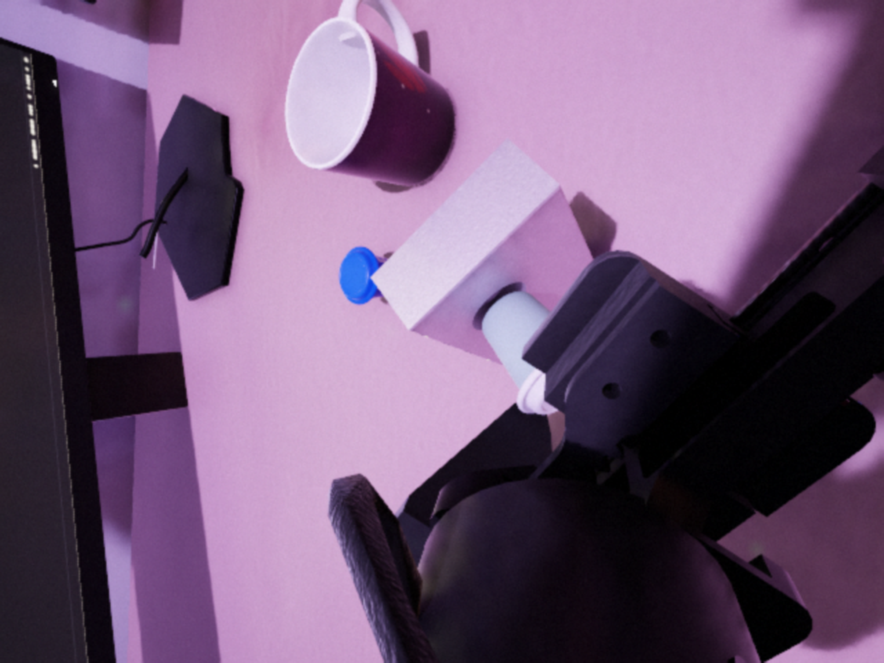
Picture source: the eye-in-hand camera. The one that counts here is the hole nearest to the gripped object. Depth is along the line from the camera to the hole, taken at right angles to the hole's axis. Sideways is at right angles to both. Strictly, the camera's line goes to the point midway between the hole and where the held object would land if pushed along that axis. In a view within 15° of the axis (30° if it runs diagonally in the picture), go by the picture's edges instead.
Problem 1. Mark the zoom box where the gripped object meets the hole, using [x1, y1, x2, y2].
[440, 230, 580, 370]
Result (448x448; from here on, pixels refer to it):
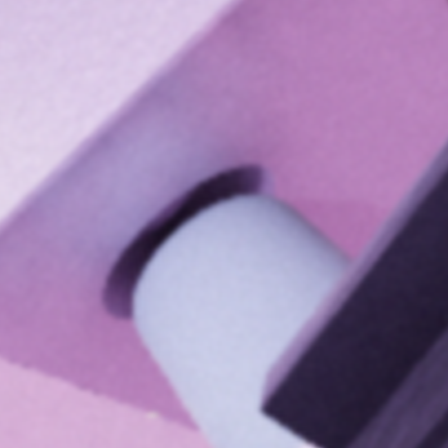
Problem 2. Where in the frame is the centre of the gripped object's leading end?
(209, 263)
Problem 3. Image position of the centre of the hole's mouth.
(189, 244)
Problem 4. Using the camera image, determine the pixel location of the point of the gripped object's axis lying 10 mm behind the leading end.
(254, 316)
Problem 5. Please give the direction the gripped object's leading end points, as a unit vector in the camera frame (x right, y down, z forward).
[-0.49, -0.67, 0.56]
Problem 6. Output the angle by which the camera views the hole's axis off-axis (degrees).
67
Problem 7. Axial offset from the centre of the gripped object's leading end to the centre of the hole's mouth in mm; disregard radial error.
3.8 mm
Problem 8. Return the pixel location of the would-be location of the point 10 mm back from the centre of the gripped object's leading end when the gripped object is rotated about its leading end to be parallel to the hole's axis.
(258, 320)
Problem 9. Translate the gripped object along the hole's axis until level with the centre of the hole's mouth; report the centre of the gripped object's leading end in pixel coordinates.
(191, 242)
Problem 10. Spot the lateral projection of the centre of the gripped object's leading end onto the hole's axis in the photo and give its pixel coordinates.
(207, 265)
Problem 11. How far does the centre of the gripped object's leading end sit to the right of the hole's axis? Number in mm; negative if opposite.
0.3
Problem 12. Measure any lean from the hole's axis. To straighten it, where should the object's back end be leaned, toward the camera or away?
It should be leaned away from the camera.
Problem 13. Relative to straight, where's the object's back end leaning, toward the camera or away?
It's leaning toward the camera.
